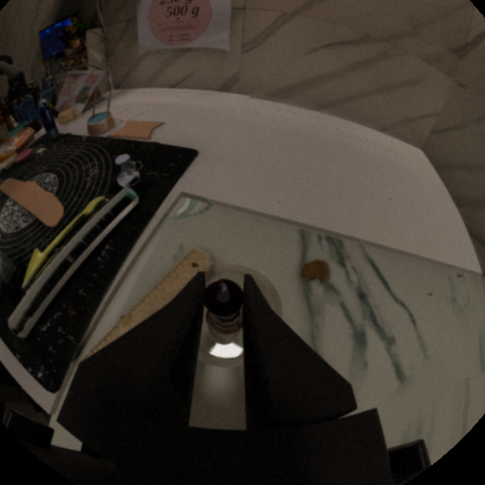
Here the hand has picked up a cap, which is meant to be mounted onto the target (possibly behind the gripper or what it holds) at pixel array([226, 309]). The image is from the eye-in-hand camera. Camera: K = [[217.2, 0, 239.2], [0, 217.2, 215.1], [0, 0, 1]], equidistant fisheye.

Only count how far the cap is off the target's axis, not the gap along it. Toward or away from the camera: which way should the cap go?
Toward the camera
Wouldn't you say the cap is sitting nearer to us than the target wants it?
No
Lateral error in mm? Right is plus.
-2 mm
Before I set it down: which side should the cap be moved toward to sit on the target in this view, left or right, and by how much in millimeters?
Right, 2 millimeters
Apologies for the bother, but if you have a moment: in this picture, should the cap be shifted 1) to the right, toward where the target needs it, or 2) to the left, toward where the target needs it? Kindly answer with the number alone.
1
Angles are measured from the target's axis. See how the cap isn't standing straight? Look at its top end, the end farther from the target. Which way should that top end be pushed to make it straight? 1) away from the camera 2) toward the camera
1
